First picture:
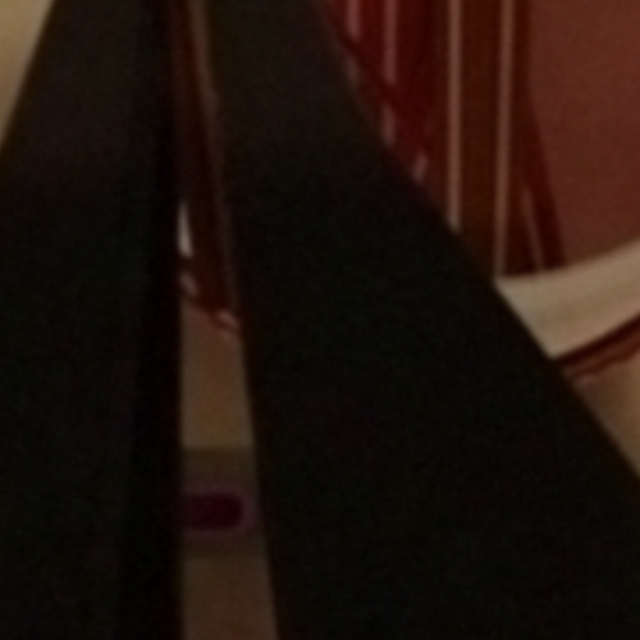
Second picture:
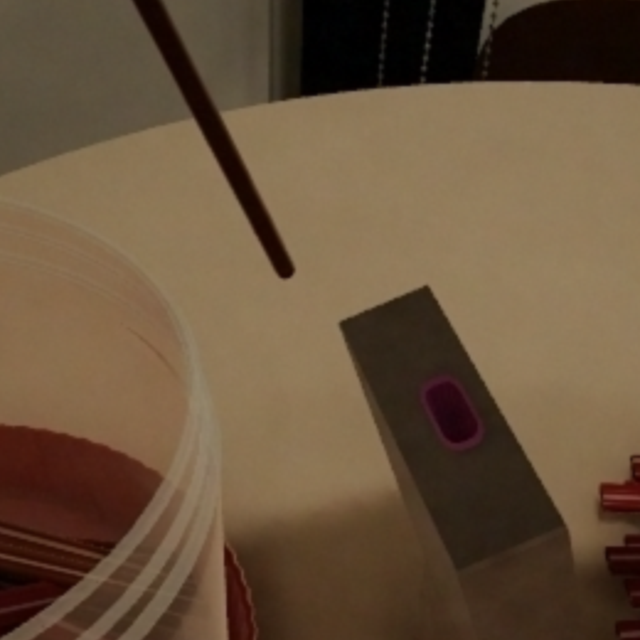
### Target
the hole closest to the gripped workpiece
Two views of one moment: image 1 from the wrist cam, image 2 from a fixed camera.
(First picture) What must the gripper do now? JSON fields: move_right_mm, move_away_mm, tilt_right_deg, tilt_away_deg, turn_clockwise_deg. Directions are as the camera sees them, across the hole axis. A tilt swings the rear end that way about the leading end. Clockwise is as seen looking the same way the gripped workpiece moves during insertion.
{"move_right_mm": -6.9, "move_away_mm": -8.4, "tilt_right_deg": -2, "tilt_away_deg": -4, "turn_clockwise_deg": 0}
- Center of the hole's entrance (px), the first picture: x=199, y=512
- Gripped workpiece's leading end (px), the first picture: x=232, y=303
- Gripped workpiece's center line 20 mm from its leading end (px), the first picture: x=215, y=171
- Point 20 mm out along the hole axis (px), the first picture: x=176, y=420
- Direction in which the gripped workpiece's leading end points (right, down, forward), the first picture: [0.11, 0.68, 0.72]
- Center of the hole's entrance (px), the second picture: x=451, y=411
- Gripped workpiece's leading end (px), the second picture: x=279, y=256
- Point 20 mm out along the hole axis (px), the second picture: x=411, y=262
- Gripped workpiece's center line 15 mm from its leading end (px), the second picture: x=202, y=106
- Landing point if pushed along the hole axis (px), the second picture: x=344, y=416
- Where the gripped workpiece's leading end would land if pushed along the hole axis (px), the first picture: x=253, y=410
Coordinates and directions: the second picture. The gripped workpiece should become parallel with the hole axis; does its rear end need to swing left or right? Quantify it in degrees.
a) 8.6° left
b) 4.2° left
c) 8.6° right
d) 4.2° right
d
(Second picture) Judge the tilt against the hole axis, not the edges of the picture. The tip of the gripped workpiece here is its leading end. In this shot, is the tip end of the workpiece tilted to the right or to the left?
It's tilted to the right.
